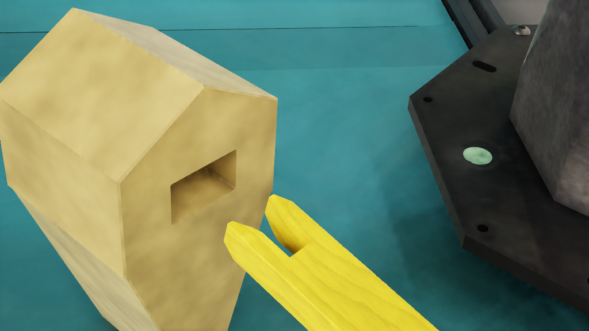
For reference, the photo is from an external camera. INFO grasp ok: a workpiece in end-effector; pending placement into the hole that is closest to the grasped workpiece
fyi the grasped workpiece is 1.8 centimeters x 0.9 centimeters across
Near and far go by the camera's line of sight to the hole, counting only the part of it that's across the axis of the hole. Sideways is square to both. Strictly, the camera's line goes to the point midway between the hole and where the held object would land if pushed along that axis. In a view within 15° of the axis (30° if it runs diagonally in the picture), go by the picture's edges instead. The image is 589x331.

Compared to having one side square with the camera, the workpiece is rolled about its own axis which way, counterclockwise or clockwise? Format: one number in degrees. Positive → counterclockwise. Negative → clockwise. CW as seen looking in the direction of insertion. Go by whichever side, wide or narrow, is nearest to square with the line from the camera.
-35

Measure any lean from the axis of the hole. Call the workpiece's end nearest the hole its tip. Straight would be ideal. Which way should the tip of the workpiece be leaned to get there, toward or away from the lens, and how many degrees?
Away from the lens, 10°

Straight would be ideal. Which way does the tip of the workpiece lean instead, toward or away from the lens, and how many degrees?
Toward the lens, 10°

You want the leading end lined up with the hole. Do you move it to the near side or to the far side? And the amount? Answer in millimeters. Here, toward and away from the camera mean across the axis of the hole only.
far side, 0.1 mm

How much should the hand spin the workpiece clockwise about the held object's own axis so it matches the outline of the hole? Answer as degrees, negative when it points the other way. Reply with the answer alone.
+2

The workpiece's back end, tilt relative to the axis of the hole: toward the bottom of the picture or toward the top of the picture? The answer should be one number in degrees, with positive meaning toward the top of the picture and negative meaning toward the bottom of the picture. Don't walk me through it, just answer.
-8

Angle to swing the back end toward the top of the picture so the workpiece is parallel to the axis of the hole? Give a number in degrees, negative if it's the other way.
+8
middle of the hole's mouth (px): (204, 186)
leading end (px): (248, 216)
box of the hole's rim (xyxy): [170, 148, 236, 225]
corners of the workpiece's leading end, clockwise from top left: (225, 223), (274, 191), (269, 210), (221, 242)
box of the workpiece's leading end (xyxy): [221, 191, 274, 242]
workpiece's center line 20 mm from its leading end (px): (307, 270)
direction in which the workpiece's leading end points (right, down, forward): [-0.70, -0.61, 0.37]
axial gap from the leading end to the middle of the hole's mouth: 15.7 mm
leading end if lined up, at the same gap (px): (248, 216)
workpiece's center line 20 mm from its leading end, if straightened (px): (309, 258)
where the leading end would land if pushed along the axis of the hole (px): (204, 186)
